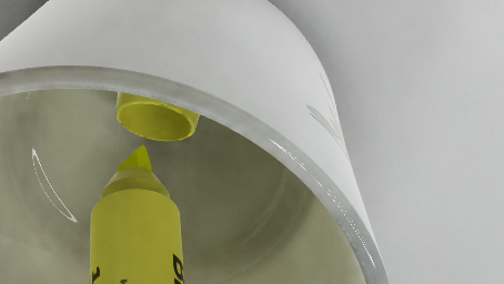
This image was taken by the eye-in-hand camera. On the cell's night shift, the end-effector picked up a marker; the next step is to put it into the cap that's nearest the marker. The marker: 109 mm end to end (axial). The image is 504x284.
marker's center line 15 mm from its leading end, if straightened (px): (119, 222)
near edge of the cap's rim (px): (159, 105)
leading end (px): (135, 149)
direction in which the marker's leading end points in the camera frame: [-0.05, -0.81, 0.58]
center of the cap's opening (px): (155, 122)
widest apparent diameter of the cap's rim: 74 px
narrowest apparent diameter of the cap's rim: 34 px
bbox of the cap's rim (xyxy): [119, 103, 191, 140]

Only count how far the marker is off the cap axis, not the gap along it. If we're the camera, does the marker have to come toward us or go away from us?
away from us
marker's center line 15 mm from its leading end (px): (137, 212)
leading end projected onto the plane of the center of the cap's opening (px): (146, 98)
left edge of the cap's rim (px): (118, 114)

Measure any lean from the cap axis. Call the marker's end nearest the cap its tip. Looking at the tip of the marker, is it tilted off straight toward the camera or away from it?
Away
